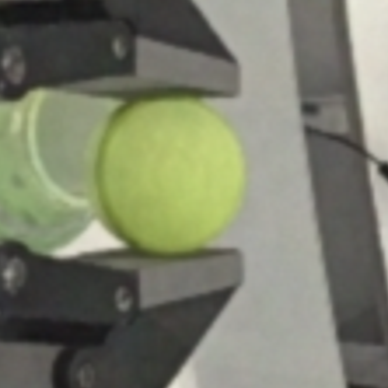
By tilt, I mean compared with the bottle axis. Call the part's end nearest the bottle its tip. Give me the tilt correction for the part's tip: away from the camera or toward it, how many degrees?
Toward the camera, 23.5°
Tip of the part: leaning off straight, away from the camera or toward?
Away
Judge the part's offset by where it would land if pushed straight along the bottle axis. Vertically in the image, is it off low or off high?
Low
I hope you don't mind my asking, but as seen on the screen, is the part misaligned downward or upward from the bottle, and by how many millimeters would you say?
Downward, 8.7 mm
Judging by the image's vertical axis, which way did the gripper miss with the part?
Down
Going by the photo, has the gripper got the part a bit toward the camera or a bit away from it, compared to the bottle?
A bit away from the camera, 2.8 mm.
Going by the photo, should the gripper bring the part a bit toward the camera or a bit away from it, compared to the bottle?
A bit toward the camera, 2.8 mm.
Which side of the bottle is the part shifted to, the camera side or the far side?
The far side, 2.8 mm.
